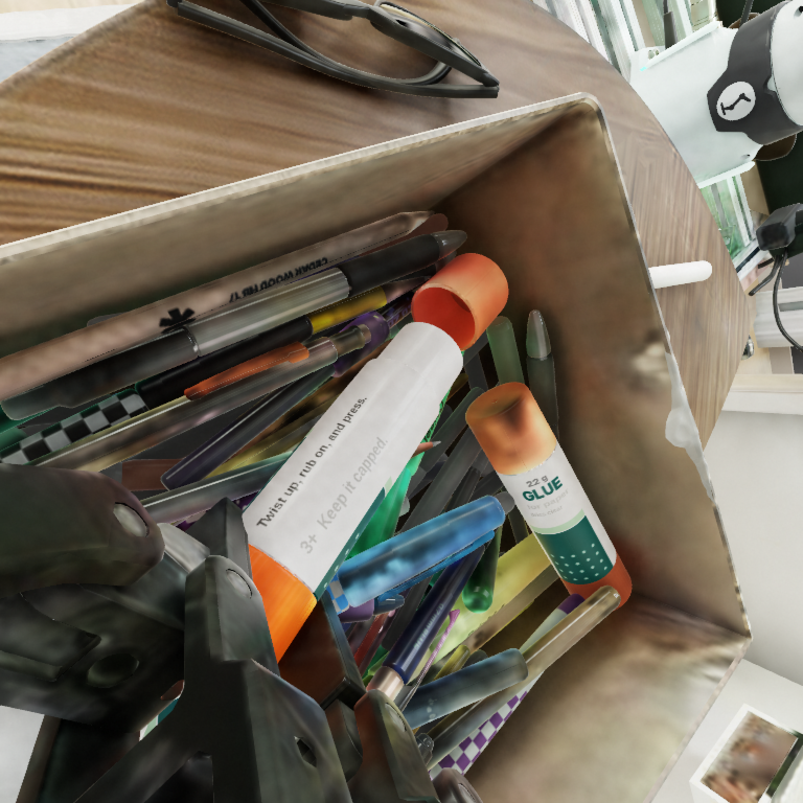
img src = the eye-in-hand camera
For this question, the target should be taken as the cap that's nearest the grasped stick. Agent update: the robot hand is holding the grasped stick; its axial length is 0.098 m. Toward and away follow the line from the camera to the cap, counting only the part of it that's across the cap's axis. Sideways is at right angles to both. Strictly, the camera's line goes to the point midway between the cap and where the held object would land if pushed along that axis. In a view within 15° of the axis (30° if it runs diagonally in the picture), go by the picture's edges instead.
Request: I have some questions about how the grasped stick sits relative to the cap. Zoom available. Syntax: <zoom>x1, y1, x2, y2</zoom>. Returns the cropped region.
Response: <zoom>190, 270, 550, 630</zoom>
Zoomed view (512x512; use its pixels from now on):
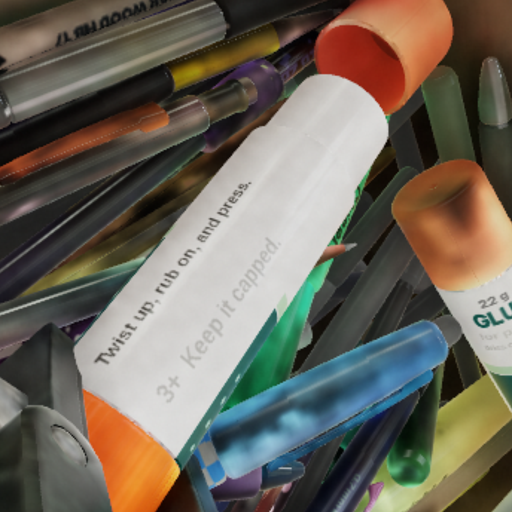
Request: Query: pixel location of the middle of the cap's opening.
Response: (360, 70)
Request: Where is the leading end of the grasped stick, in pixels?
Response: (340, 116)
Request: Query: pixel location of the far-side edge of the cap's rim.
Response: (336, 95)
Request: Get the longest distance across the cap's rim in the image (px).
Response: 101 px
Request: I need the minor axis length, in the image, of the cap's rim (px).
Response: 73 px
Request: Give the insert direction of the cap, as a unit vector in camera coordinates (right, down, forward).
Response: [0.55, -0.61, 0.57]
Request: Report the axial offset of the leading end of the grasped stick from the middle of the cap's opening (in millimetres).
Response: 14.9 mm
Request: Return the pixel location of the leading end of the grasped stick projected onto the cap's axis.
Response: (327, 103)
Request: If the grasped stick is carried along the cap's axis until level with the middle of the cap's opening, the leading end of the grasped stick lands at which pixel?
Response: (372, 83)
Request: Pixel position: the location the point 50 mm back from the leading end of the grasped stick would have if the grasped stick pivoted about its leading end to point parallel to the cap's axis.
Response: (199, 265)
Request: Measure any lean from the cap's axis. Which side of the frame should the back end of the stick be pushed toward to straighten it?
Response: Left
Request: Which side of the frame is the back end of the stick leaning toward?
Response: Right
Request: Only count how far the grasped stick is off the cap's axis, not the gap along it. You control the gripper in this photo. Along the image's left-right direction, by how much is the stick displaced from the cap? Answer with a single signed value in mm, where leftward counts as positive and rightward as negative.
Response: -4.3 mm
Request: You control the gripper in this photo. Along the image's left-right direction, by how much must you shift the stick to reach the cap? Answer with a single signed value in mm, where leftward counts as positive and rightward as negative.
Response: +4.3 mm
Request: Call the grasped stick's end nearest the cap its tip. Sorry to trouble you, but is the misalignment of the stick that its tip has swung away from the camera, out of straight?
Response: No
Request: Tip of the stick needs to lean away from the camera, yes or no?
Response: Yes
